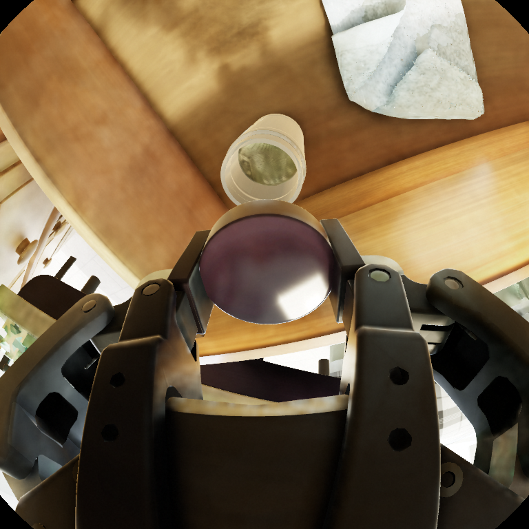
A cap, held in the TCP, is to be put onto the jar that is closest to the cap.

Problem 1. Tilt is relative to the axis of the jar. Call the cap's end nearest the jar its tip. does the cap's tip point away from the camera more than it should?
yes

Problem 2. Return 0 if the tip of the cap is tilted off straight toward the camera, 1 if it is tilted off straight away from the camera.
1

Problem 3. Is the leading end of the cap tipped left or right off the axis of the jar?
Left

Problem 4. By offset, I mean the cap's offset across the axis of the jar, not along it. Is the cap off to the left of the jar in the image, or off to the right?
It's off to the right.

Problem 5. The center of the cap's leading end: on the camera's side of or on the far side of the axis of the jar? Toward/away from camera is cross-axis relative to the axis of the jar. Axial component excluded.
Far side

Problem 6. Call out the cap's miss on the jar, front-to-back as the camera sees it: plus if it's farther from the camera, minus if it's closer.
+11.5 mm

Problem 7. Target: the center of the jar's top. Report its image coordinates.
(260, 178)

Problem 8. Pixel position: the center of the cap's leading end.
(267, 258)

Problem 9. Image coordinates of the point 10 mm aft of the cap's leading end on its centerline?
(267, 275)

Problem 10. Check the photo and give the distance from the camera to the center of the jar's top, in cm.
11.3 cm

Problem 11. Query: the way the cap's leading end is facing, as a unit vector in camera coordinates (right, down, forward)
[0.02, -0.58, 0.81]

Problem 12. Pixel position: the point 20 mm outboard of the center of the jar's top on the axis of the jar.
(254, 197)

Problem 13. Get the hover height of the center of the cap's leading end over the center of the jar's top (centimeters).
4.00

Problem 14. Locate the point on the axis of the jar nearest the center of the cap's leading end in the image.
(245, 225)
